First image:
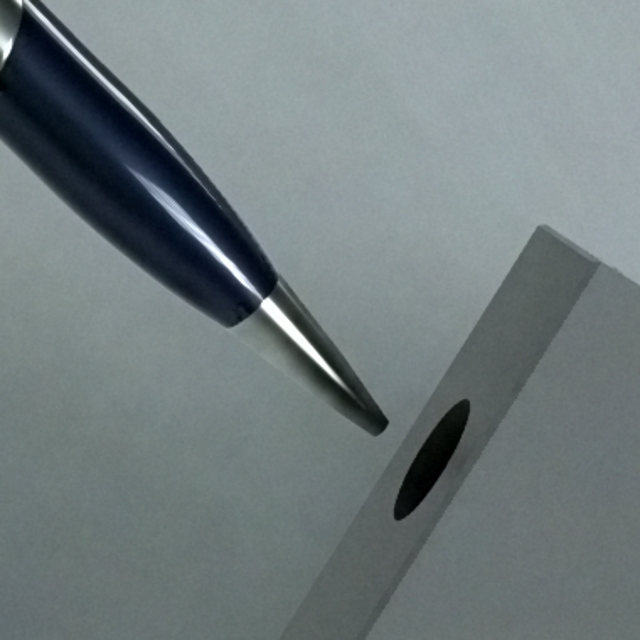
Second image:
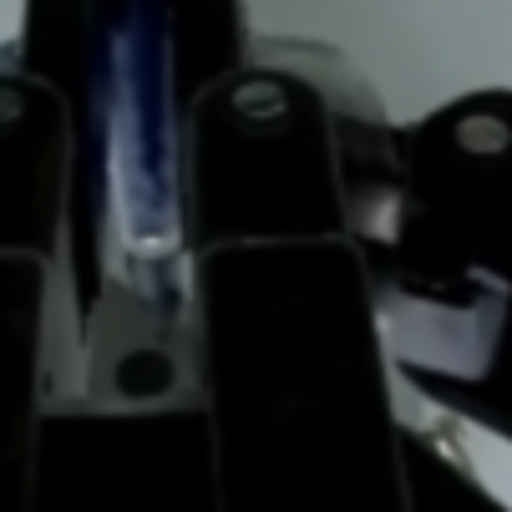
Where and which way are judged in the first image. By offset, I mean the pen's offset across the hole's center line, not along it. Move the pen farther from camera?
No
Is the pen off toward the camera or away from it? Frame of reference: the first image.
away
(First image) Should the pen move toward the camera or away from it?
toward
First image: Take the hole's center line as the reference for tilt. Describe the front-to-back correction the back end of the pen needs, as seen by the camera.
Leaning away from the camera
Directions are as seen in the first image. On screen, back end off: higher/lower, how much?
Higher, 12.5°
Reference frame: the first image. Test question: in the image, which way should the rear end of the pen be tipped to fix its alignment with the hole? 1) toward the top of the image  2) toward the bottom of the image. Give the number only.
2
